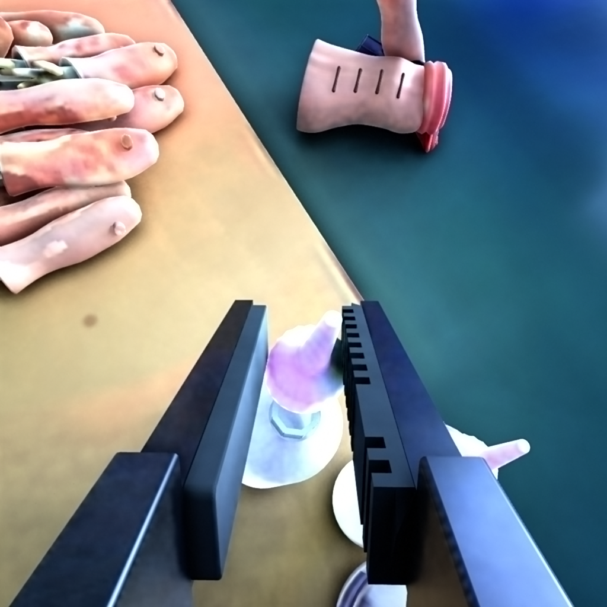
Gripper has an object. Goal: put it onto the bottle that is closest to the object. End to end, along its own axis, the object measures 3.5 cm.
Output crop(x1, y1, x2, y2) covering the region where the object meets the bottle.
crop(210, 290, 400, 480)
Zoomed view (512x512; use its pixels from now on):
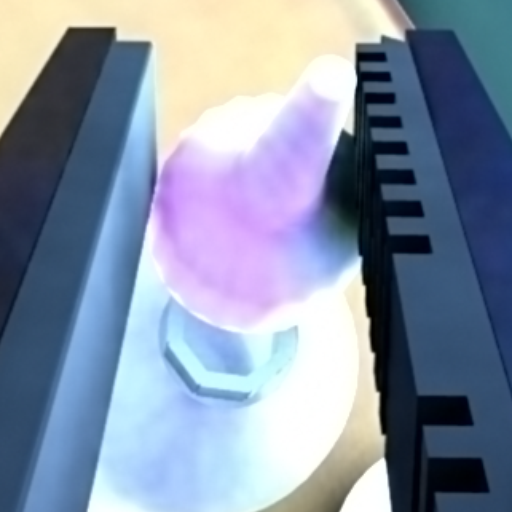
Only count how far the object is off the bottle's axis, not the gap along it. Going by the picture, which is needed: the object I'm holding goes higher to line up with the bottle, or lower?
lower
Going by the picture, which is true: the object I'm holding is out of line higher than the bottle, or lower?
higher
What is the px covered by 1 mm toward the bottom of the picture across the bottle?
10.6
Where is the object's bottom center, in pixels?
x=250, y=231
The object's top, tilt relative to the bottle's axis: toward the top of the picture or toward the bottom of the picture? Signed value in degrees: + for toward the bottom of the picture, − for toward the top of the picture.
0.7
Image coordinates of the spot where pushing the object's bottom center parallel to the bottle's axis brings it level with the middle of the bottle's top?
x=226, y=293
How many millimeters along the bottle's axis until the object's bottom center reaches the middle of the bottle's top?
Unclear when looking along the axis: roughly 18 to 32 mm. A look from the side would help.
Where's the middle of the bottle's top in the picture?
x=231, y=325
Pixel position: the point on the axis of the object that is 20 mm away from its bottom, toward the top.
x=285, y=155
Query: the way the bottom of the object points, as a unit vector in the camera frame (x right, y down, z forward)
[-0.12, 0.39, 0.91]
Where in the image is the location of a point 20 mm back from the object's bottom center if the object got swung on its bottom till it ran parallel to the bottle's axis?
x=281, y=151
